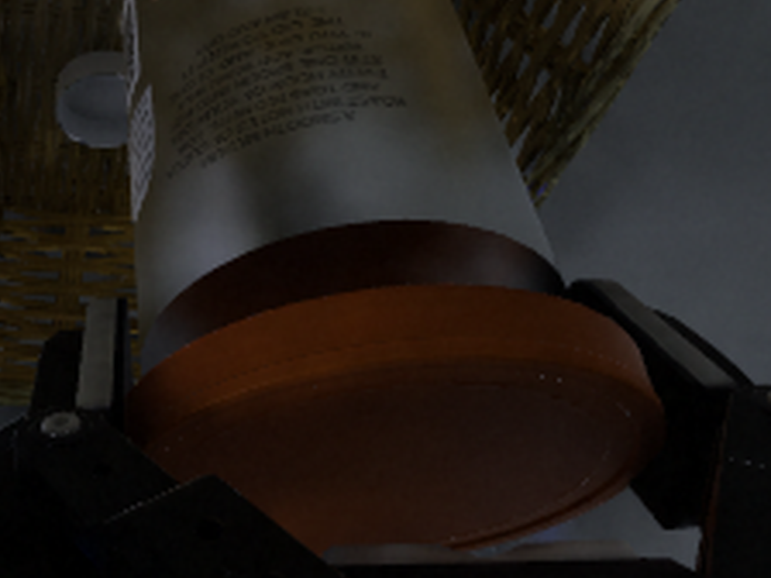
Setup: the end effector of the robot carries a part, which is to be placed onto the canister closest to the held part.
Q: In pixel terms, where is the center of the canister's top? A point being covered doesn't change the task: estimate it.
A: (349, 355)

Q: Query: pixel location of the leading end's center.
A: (367, 424)

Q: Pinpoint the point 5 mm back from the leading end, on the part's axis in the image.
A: (373, 455)

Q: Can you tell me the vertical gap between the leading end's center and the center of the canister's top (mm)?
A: 19.6

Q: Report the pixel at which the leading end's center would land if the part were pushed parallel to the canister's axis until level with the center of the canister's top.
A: (344, 315)

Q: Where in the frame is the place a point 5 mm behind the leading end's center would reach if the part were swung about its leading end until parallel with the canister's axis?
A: (374, 454)

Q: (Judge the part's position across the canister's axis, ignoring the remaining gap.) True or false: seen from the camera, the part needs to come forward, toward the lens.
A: False

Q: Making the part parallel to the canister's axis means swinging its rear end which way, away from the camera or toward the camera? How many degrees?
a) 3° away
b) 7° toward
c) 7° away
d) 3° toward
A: d

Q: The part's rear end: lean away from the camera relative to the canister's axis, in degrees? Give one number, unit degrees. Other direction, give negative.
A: 3

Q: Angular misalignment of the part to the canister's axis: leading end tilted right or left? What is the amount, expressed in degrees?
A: 1° right

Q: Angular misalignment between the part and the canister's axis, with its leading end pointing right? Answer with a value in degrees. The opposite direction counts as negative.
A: 1
